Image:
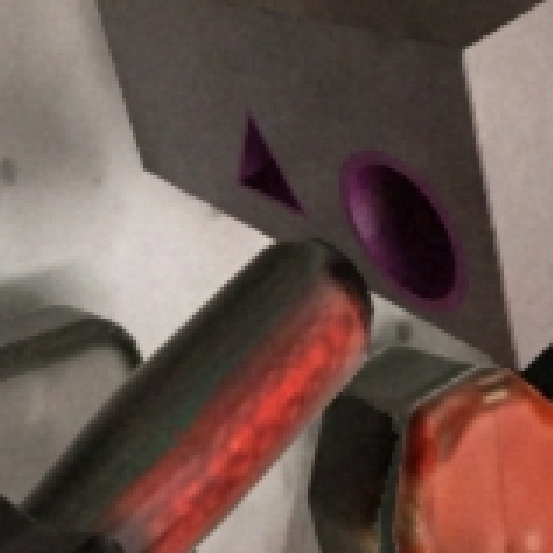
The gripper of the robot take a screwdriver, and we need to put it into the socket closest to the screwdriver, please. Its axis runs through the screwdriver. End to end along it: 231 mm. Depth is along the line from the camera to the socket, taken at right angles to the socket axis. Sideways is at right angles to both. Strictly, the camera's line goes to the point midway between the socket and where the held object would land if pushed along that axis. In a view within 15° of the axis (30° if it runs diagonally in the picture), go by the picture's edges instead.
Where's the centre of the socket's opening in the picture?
(400, 231)

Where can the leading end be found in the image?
(336, 277)

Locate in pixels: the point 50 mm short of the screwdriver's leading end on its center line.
(166, 469)

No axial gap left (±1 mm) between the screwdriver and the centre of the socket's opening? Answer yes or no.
No

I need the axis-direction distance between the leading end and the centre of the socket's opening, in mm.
22 mm

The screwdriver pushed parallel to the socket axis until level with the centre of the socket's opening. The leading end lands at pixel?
(406, 226)

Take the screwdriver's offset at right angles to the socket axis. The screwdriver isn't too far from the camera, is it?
No, it isn't.

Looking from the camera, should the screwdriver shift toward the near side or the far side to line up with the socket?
Far side

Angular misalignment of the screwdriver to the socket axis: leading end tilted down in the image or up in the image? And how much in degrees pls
Up, 10°

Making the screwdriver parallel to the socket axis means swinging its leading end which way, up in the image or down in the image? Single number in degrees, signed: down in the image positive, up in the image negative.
10

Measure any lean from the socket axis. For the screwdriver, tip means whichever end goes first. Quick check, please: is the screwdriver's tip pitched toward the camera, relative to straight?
No

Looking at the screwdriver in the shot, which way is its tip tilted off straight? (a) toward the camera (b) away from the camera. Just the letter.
b
